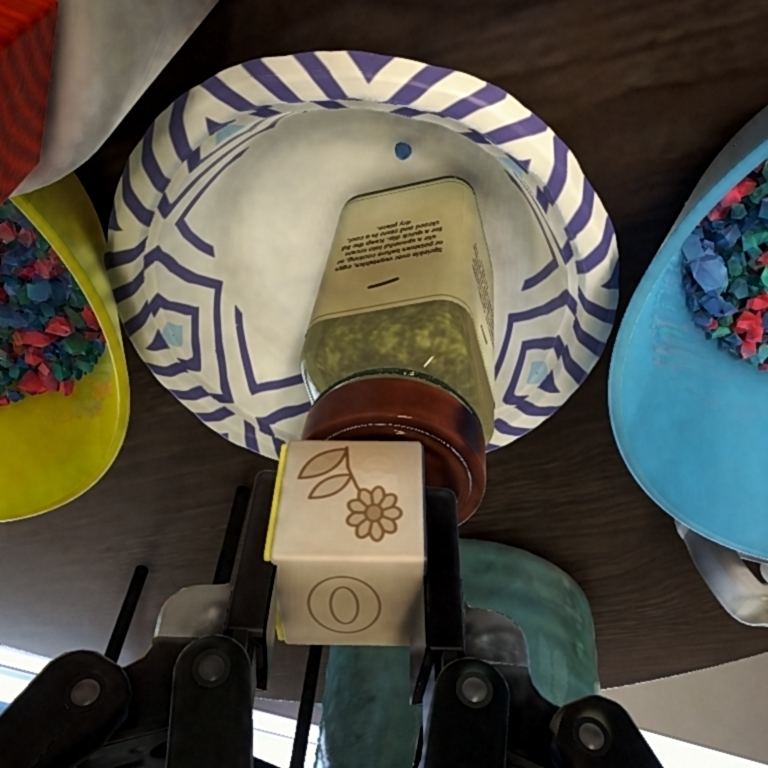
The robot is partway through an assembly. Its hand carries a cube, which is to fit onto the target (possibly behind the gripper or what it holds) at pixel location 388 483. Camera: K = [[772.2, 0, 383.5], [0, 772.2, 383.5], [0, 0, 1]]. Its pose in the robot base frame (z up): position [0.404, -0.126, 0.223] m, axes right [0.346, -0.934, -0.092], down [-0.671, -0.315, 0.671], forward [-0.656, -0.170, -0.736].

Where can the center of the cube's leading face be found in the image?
[355, 486]
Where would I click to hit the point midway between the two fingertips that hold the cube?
[353, 505]
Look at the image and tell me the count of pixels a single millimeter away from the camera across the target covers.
2.9
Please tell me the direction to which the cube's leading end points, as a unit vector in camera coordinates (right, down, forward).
[0.02, -0.66, 0.75]
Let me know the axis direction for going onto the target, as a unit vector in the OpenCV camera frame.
[0.09, -0.67, 0.74]
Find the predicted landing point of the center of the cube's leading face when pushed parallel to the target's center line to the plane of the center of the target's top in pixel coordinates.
[357, 471]
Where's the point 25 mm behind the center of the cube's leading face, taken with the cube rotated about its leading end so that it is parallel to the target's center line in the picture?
[339, 584]
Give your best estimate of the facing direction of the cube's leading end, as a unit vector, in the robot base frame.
[-0.04, 0.06, -1.00]
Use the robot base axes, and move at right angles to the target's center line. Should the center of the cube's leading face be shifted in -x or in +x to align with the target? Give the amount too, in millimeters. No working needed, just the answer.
-x, 0.9 mm
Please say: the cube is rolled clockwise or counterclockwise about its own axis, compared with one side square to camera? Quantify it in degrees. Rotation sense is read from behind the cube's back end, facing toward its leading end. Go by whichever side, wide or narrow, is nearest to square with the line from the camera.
Counterclockwise, 4°
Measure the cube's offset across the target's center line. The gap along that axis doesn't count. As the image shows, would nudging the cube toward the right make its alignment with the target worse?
No
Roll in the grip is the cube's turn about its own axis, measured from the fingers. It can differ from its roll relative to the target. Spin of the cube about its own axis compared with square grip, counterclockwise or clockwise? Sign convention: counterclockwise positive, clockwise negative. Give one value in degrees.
7
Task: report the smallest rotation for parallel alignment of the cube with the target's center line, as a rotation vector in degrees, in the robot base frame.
[-4, -2, 0]
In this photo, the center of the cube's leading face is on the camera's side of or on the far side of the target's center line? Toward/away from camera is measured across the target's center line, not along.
Camera's side
